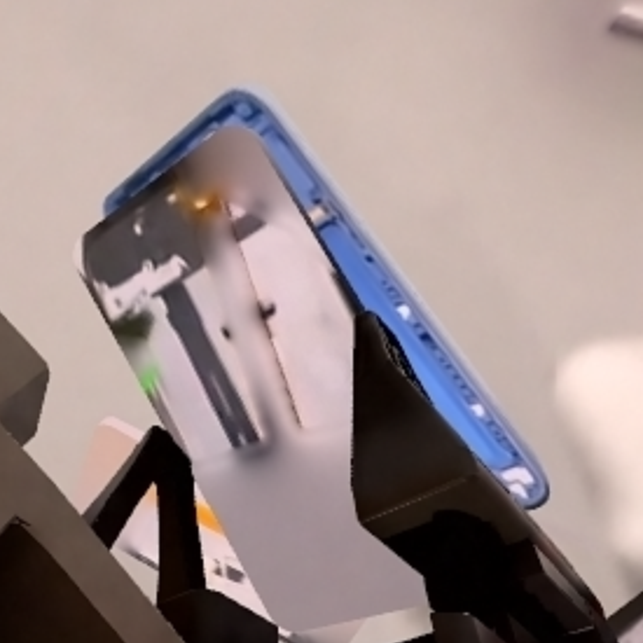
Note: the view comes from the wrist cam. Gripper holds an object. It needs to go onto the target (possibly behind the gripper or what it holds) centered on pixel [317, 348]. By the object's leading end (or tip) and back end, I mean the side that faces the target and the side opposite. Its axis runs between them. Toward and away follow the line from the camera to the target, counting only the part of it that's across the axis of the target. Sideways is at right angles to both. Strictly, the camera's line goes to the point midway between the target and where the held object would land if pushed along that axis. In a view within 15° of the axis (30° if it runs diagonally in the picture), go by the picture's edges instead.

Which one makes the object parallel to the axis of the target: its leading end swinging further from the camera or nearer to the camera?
Nearer
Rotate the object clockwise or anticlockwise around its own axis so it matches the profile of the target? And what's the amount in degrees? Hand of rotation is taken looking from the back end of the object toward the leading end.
Anticlockwise, 3°
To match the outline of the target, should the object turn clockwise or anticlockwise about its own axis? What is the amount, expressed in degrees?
Anticlockwise, 3°
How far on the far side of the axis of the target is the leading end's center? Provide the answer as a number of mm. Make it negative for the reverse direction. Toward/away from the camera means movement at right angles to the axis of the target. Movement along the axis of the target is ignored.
-1.4
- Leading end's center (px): (275, 395)
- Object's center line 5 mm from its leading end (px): (270, 401)
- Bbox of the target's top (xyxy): [93, 66, 562, 555]
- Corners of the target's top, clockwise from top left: (93, 209), (241, 66), (562, 501), (373, 555)
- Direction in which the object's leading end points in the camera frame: [0.31, -0.17, 0.93]
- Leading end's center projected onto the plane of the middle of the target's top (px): (309, 340)
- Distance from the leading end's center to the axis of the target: 4.3 mm
